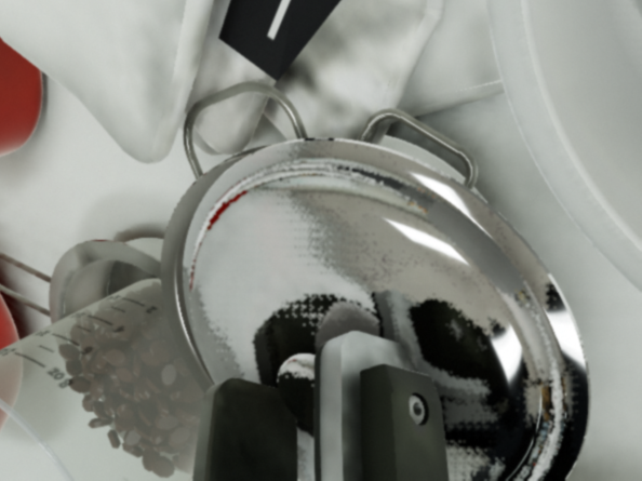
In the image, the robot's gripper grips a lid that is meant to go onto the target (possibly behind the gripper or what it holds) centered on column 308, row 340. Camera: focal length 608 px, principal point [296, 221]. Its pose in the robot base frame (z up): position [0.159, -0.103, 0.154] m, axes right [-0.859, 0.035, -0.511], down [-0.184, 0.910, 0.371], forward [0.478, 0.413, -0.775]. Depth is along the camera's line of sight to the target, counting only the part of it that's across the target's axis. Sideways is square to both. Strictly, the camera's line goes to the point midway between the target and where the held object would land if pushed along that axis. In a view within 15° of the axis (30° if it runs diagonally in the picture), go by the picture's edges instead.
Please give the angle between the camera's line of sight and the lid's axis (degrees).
44 deg
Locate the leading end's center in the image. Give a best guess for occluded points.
[352, 349]
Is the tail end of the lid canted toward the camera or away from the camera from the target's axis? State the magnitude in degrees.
Away, 1 deg
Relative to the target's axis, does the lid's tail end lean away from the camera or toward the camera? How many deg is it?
Away, 1 deg
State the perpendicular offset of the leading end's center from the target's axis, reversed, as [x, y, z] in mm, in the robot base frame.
[17.2, 9.9, 0.0]
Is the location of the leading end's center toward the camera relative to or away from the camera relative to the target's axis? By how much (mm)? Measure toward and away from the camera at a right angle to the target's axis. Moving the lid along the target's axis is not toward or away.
Toward, 17.7 mm
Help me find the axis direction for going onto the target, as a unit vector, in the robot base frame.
[0.00, 0.00, -1.00]
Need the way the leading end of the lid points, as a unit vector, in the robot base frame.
[-0.02, 0.00, -1.00]
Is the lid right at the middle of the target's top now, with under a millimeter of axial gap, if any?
No
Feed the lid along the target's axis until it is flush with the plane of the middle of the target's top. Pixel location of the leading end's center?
[371, 326]
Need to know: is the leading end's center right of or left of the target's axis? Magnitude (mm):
Right, 8.9 mm
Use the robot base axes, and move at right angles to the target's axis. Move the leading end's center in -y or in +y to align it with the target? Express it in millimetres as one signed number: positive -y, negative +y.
-9.9
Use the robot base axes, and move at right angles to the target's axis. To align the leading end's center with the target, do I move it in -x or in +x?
+x
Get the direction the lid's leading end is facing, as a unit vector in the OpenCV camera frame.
[0.53, -0.37, 0.76]
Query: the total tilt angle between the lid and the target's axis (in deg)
1 deg
